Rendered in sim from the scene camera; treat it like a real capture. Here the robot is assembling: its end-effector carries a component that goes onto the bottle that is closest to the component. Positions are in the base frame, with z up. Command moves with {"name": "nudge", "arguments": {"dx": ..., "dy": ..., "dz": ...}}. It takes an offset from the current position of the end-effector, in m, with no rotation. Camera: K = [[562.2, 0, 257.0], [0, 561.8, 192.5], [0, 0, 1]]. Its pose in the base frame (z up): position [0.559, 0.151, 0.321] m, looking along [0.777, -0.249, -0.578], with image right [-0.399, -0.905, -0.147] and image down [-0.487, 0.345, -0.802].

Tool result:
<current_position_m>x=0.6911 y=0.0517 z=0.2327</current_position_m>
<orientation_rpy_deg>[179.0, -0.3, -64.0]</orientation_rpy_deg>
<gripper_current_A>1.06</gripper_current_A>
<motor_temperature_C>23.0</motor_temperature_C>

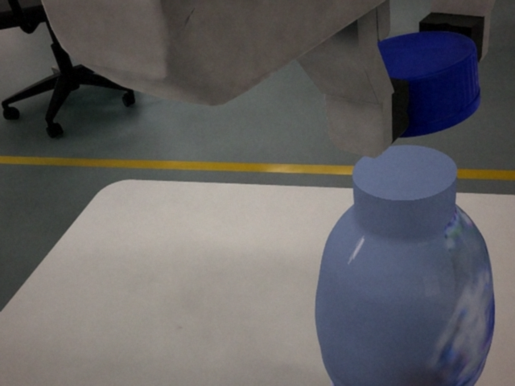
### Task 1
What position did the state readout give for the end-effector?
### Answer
x=0.6911 y=0.0517 z=0.2327
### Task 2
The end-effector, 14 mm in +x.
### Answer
{"name": "nudge", "arguments": {"dx": 0.0140, "dy": 0.0000, "dz": 0.0000}}
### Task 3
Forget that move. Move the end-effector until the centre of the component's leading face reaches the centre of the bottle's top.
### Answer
{"name": "nudge", "arguments": {"dx": 0.0007, "dy": 0.0029, "dz": -0.0236}}
